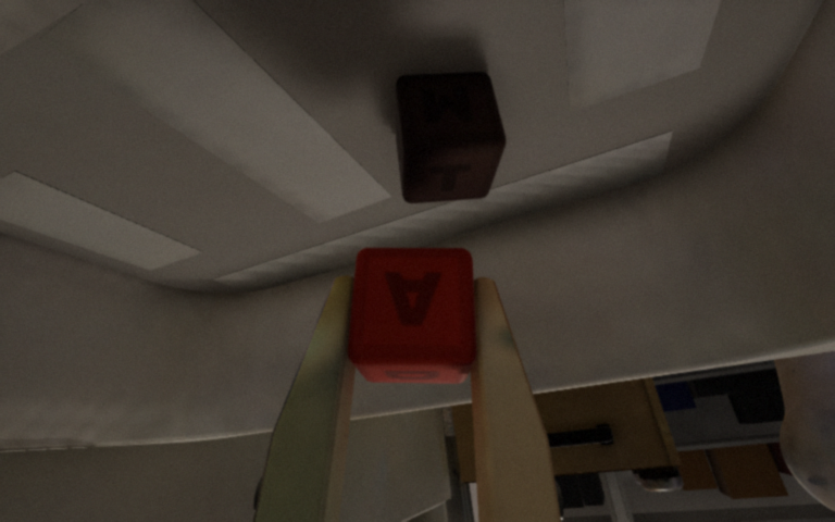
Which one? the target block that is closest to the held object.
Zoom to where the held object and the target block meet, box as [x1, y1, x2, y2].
[220, 100, 590, 470]
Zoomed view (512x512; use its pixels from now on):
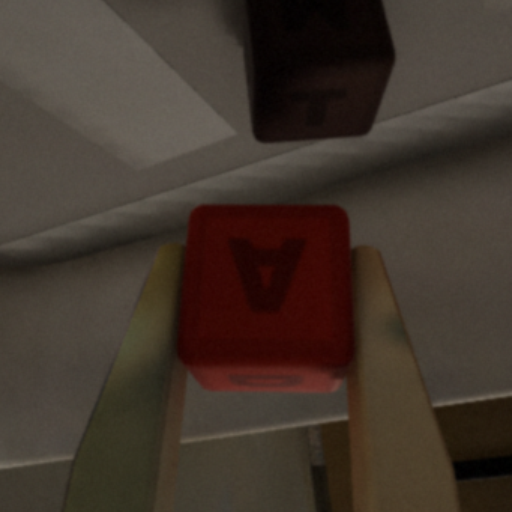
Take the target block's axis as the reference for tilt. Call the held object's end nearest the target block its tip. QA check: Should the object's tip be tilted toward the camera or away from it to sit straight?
The tip should be tilted 2.3° toward the camera.
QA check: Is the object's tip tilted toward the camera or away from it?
The tip is tilted 2.3° away from the camera.
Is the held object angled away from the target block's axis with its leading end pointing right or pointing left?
Right
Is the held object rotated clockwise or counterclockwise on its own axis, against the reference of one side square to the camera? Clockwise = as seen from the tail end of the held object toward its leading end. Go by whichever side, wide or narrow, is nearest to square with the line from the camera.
Counterclockwise
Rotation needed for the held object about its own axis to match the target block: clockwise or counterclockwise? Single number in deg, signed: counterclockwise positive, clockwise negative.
-3.7
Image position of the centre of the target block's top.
[320, 108]
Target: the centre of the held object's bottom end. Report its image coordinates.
[270, 233]
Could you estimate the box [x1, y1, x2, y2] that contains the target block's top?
[256, 61, 396, 146]
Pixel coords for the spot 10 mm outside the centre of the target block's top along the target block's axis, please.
[326, 141]
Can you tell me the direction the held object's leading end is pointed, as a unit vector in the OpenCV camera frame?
[0.02, -0.90, 0.44]
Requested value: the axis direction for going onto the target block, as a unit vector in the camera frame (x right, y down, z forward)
[-0.11, -0.90, 0.41]
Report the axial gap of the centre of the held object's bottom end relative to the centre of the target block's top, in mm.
31.7
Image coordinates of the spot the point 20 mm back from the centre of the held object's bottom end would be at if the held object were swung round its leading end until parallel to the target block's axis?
[280, 315]
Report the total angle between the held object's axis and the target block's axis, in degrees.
7.5
